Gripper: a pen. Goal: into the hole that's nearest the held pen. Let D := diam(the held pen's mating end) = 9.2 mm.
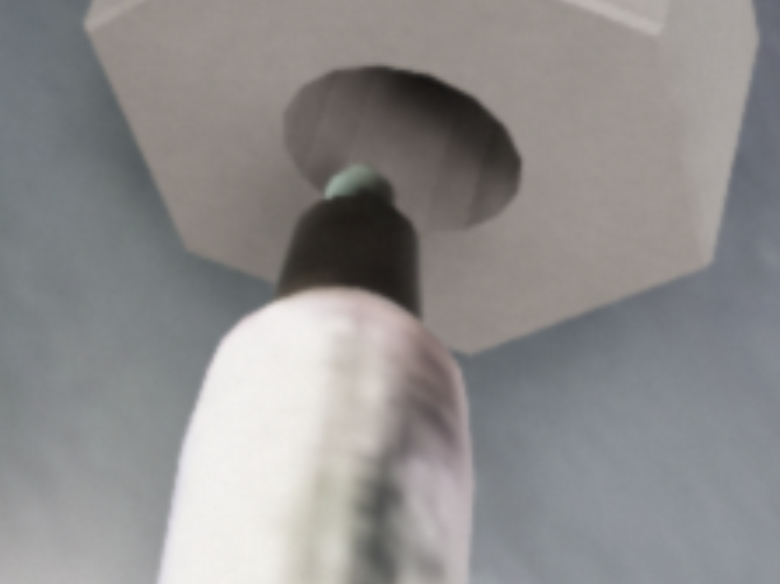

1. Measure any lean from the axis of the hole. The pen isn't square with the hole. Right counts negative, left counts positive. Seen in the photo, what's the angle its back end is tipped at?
-6.8°
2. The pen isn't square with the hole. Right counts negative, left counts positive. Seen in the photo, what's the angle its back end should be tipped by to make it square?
6.8°
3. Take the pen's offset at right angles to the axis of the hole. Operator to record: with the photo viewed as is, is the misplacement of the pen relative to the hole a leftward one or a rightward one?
Leftward
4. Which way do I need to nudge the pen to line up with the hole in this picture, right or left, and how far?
Right, 1.8 mm
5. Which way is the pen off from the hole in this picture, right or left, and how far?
Left, 1.8 mm
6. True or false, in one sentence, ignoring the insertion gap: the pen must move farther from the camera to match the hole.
False, it must not move farther from the camera.
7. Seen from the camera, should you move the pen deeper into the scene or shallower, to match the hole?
Shallower
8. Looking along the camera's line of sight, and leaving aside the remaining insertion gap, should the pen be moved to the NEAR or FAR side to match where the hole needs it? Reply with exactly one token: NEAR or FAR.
NEAR
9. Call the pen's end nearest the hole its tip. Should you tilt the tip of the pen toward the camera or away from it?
toward
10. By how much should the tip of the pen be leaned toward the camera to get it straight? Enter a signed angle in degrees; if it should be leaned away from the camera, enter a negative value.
11.7°
